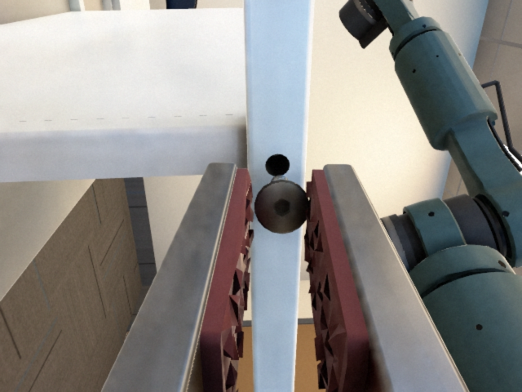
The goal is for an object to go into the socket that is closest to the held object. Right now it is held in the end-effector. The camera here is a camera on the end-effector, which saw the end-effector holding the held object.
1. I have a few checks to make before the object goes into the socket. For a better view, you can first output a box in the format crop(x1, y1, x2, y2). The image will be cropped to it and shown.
crop(200, 130, 380, 310)
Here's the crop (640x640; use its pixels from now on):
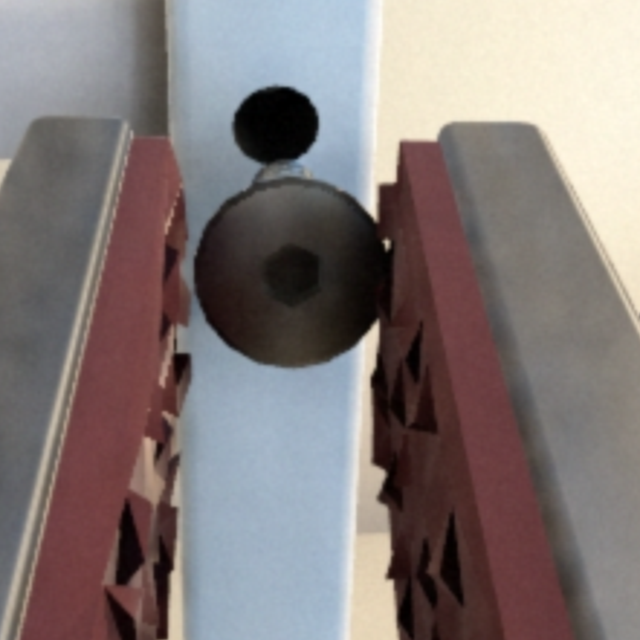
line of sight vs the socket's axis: 25 degrees
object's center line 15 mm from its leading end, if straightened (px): (307, 304)
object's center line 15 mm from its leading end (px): (287, 234)
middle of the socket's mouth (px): (275, 126)
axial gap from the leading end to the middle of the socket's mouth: 0.0054 m

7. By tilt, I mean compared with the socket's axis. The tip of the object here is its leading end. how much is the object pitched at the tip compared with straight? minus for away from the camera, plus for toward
-18°

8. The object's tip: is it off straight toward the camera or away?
Away, by 18°.
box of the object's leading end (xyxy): [250, 158, 317, 224]
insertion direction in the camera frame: [-0.05, -0.49, 0.87]
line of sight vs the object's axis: 10 degrees
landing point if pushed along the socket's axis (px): (277, 158)
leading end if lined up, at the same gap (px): (282, 158)
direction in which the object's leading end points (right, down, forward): [0.03, -0.20, 0.98]
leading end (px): (284, 191)

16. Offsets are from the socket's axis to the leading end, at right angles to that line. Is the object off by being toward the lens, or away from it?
Away from the lens, 2.6 mm.
